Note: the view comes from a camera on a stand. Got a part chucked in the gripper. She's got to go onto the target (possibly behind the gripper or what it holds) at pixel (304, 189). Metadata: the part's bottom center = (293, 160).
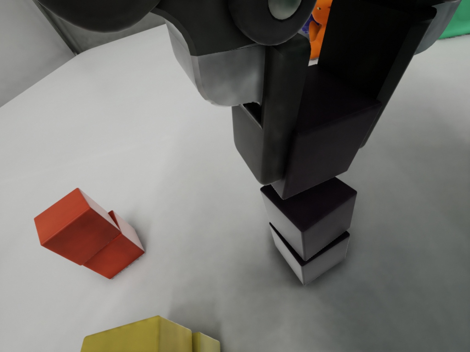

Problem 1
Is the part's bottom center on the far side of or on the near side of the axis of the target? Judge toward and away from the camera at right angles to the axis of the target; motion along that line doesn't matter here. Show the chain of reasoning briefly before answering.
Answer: Bottom at (293, 160), target at (304, 189)
Gap along the axis ≈ 13.7 mm
Pushed straight on, it lands at (295, 185)
Its miss has a component of 4.8 px to the far side
Scale that way ≈ 2.0 px/mm
Offset = 4.8 / 2.0 = 2.4 mm
Final answer: far side
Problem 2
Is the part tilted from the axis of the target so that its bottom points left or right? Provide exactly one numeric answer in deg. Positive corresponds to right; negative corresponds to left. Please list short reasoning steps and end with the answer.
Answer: Bottom at (293, 160)
20 mm back along its center line: (304, 110)
If it were straight, that would be at (287, 110)
The difference has a component of 16.9 px right
At about 3.7 px/mm, that's 16.9 / 3.7 = 4.6 mm
Its top leans asin(4.6 / 20) = 13° that way, so its bottom points left
Final answer: -13
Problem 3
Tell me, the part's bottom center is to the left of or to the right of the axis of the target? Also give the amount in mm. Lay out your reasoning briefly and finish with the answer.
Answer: Bottom at (293, 160), target at (304, 189)
Gap along the axis ≈ 13.7 mm
Pushed straight on, it lands at (295, 185)
Its miss has a component of 8.9 px left
Scale that way ≈ 2.69 px/mm
Offset = 8.9 / 2.69 = 3.3 mm
Final answer: left, 3.3 mm
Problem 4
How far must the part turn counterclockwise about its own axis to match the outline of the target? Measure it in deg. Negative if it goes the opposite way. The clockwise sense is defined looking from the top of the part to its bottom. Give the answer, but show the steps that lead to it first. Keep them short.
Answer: Across its bottom, its midline runs from (261, 172) to (322, 148)
Matched to the target, that would run from (263, 175) to (320, 146)
So it's rolled about 5° clockwise
Final answer: 5
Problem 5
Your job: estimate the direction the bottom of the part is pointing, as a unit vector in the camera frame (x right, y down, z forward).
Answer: [0.04, 0.64, 0.77]
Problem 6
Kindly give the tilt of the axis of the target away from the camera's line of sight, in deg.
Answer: 39°
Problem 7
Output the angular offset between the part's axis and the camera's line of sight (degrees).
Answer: 45°
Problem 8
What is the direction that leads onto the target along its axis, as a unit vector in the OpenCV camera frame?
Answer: [0.26, 0.67, 0.70]
